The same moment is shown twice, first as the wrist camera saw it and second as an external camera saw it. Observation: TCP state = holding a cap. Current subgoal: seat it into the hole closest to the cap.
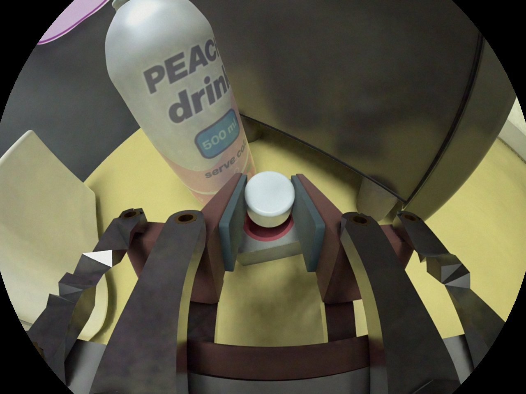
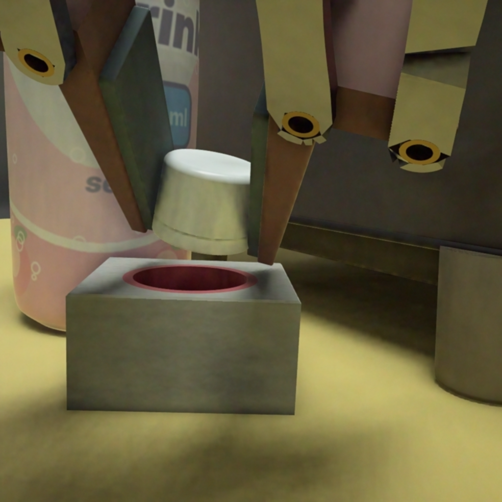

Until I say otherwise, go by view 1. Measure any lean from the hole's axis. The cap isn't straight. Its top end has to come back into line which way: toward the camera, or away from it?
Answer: away

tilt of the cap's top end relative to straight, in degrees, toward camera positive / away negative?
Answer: +12.8°

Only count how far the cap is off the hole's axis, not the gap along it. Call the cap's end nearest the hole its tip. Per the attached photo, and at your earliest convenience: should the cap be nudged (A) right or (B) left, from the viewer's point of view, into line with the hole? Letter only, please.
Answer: B

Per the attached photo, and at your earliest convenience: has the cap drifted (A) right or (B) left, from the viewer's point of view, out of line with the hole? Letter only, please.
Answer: A

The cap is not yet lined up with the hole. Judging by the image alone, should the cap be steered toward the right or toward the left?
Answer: Toward the left

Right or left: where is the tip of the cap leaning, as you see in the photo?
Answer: left

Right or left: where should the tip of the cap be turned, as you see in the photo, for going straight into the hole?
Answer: right

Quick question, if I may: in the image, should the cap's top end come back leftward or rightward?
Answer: It should come back 7.4° leftward.
